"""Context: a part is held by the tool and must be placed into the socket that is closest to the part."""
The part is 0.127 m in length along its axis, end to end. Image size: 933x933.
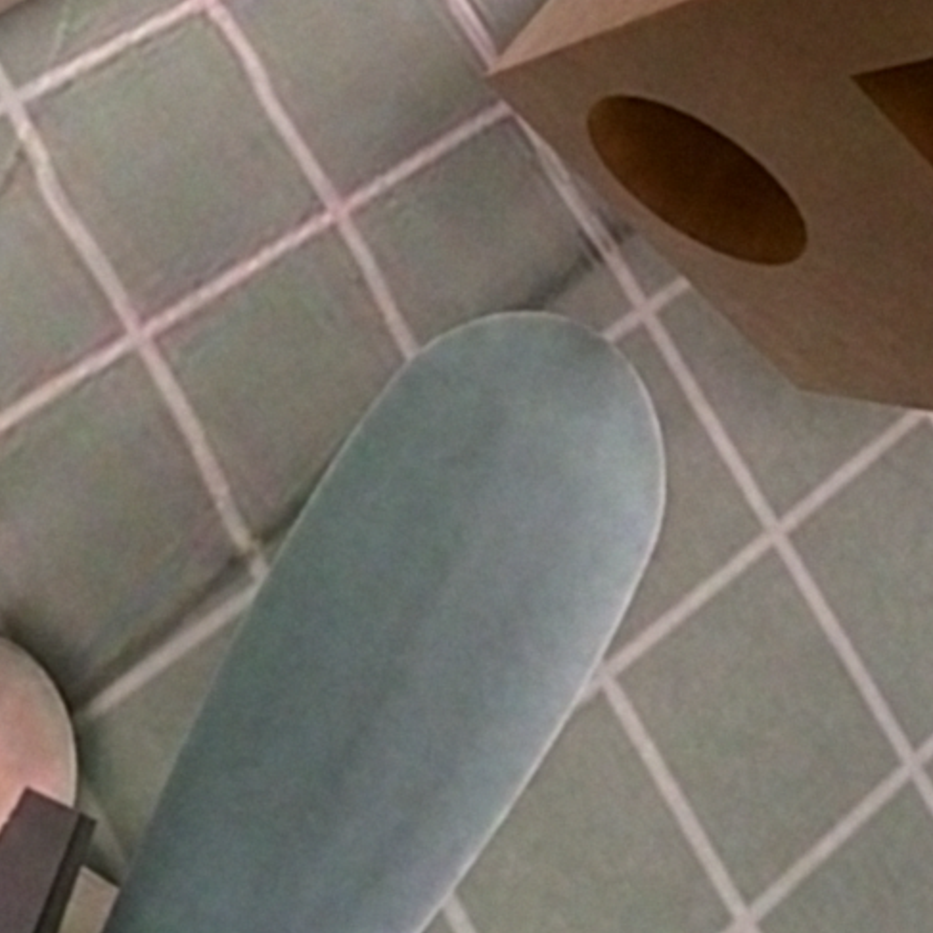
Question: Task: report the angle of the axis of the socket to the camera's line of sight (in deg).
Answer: 67°
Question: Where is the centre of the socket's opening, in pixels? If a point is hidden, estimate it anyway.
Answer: (691, 183)
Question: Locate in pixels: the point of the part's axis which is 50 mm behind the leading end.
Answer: (279, 868)
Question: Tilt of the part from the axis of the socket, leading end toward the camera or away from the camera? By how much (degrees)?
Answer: toward, 1°
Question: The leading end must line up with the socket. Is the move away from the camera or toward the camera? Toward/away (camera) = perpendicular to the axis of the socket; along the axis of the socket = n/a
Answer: away
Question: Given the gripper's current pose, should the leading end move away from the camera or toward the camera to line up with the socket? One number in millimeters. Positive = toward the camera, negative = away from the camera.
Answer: -6.9
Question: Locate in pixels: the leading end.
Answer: (594, 334)
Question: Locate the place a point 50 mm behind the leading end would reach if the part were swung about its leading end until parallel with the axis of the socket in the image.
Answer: (252, 849)
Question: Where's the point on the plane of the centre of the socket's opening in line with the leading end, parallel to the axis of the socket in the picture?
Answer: (706, 165)
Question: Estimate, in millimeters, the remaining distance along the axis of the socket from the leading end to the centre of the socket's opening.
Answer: 23.7 mm
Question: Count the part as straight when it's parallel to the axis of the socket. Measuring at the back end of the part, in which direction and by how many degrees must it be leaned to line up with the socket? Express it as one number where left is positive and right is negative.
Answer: +3°
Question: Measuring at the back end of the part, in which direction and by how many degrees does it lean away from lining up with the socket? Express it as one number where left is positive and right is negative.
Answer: -3°
